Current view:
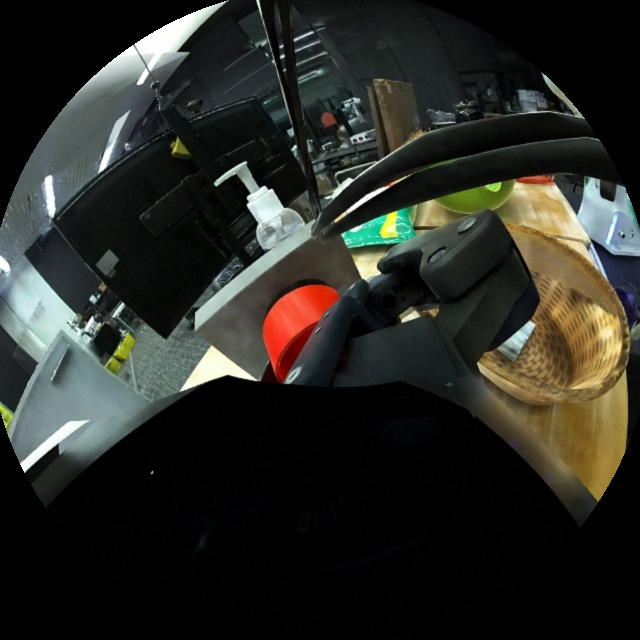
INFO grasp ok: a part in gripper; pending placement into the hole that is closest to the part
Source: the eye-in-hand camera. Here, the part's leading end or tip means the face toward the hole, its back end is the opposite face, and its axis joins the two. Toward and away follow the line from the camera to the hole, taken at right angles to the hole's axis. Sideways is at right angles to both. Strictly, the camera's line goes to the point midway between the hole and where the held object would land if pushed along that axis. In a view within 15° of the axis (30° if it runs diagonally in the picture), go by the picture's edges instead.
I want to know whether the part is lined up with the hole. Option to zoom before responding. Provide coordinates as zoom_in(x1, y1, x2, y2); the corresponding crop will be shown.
zoom_in(230, 240, 390, 400)
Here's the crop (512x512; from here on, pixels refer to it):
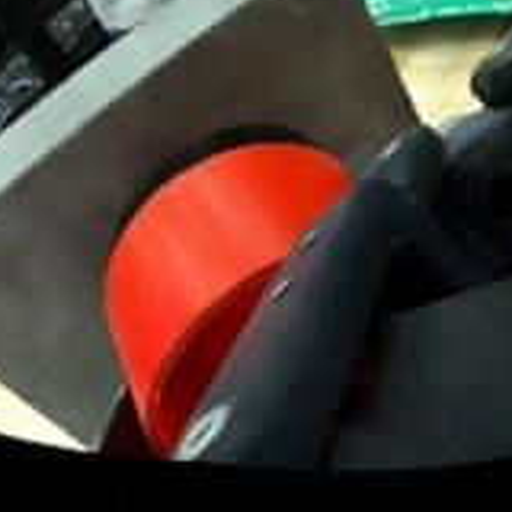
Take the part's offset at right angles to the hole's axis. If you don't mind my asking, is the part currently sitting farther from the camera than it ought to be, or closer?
closer
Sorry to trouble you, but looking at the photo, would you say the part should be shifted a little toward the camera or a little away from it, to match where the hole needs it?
away
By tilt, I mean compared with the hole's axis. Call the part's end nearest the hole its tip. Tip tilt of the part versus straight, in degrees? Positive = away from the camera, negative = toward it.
-6°
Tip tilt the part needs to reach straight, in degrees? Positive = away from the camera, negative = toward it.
+6°
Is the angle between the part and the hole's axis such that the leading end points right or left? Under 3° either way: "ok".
right
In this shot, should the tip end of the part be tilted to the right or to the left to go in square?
It should be tilted to the left.
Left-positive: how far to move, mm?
-2 mm
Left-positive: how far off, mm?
2 mm
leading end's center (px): x=242, y=265
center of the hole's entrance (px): x=238, y=248
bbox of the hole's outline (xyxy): [110, 124, 353, 355]
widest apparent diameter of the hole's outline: 263 px
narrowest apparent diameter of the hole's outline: 208 px
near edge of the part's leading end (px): x=171, y=174
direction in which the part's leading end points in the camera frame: [-0.42, -0.59, 0.69]
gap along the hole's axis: 17 mm
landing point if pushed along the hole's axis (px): x=213, y=227
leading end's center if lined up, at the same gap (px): x=269, y=287
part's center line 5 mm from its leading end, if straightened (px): x=252, y=277
